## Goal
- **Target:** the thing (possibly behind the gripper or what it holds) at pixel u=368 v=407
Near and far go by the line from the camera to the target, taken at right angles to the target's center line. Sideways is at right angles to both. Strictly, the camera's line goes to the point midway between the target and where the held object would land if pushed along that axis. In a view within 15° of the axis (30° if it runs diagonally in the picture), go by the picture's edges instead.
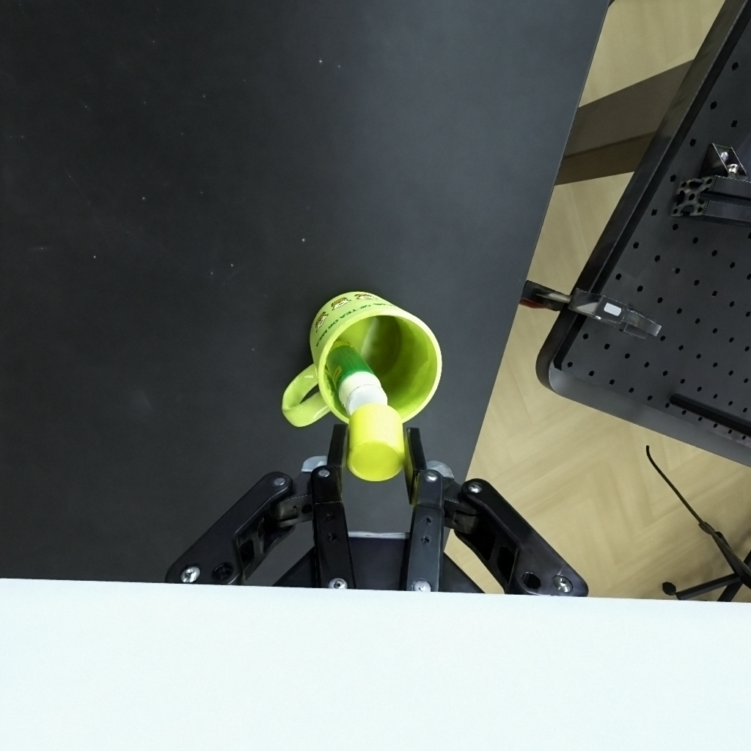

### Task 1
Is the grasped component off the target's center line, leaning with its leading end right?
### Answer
Yes
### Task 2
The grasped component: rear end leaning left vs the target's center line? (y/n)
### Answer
Yes
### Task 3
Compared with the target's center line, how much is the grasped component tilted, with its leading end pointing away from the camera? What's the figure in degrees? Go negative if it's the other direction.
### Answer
-7.3
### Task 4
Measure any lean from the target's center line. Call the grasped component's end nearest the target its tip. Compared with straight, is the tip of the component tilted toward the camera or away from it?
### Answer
The tip is tilted 7.3° toward the camera.
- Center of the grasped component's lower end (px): (375,424)
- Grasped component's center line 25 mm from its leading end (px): (375,455)
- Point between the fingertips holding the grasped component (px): (375,439)
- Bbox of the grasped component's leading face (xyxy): [348, 403, 402, 444]
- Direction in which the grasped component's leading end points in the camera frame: [-0.01, -0.55, 0.84]
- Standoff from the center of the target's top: 0.0201 m
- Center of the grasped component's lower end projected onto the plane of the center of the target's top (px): (367,409)
